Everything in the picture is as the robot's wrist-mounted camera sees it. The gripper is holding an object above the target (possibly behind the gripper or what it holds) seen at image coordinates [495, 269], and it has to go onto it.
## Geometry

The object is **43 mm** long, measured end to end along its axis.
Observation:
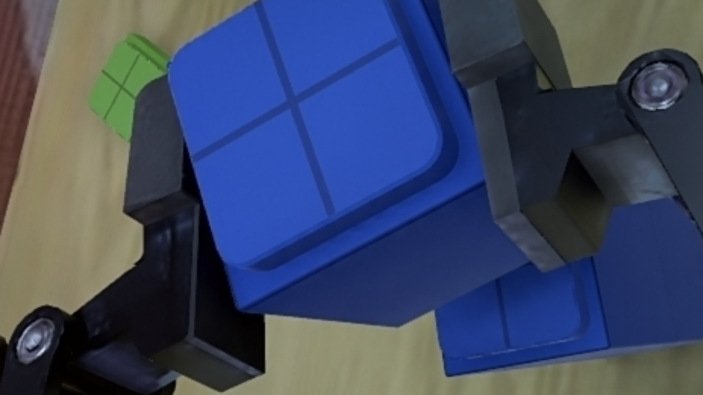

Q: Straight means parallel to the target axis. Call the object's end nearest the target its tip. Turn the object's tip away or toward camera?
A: toward
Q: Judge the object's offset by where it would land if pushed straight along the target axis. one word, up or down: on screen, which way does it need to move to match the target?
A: down
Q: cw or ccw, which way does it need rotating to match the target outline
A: cw
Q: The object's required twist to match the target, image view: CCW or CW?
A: CW
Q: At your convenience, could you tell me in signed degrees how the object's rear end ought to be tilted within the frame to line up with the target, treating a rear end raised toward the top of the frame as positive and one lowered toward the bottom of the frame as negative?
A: -5°
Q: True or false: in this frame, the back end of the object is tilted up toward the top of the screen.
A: True
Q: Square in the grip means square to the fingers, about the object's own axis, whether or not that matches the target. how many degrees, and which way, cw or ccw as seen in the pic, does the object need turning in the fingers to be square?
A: 6° cw
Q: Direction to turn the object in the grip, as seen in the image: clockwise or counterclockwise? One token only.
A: clockwise
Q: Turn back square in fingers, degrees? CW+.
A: +6°
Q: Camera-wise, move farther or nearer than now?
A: Farther
